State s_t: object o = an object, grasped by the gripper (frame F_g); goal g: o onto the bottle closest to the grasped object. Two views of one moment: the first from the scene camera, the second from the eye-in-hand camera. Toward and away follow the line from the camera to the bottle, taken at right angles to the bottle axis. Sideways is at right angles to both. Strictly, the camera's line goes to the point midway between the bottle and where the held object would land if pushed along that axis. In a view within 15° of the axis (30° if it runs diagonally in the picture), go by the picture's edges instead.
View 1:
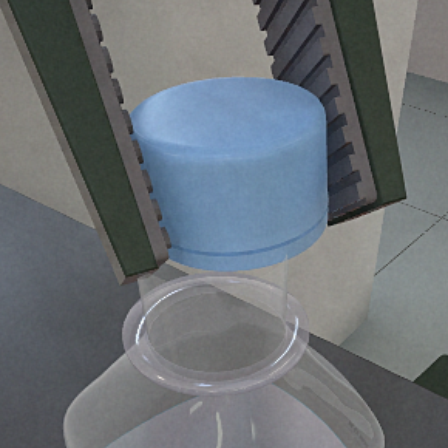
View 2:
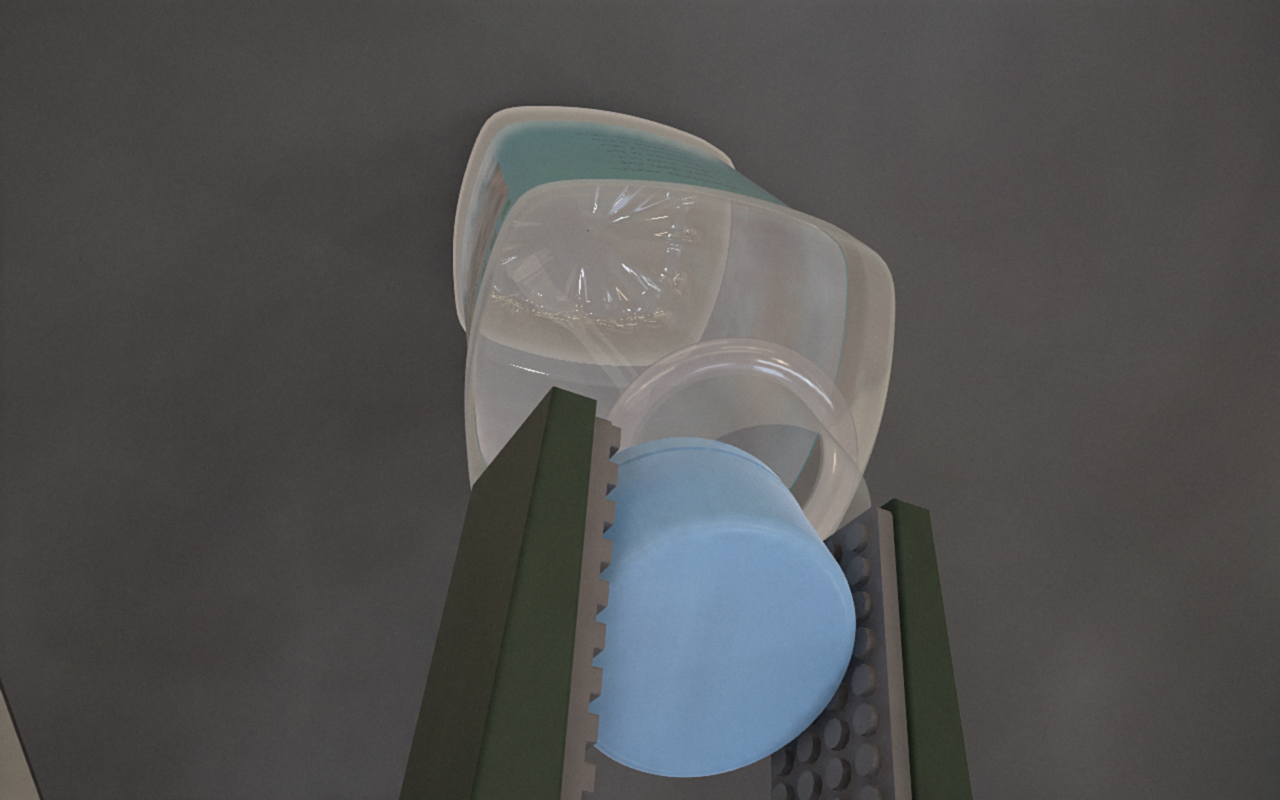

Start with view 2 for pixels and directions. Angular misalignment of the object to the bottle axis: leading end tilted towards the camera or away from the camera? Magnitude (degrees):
Towards, 4 degrees
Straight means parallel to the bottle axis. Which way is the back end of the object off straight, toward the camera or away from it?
Away from the camera, by 4°.
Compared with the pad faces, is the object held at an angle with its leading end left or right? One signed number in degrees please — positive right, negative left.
0
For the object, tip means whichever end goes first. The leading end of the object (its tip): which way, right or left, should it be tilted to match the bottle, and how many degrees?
Right, 2°
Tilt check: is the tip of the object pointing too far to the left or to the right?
left
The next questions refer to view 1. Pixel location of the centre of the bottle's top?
x=217, y=324
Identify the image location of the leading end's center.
x=238, y=220
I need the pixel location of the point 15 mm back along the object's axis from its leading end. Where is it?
x=228, y=134
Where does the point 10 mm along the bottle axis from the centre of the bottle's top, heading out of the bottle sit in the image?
x=214, y=278
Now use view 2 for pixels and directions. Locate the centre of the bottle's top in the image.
x=728, y=469
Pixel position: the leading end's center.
x=668, y=562
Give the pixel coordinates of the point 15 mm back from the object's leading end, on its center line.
x=703, y=636
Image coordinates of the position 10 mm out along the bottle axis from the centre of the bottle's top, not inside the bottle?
x=748, y=502
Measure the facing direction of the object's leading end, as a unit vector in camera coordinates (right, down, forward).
[-0.22, -0.38, 0.90]
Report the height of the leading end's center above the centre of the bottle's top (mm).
14.7 mm
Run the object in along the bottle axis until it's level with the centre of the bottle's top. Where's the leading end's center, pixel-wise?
x=646, y=508
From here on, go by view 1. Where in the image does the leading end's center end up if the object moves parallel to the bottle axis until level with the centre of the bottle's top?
x=240, y=289
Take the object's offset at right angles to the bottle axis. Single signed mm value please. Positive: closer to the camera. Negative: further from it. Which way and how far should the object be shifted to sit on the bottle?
10.2
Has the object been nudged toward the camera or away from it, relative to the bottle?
Away from it
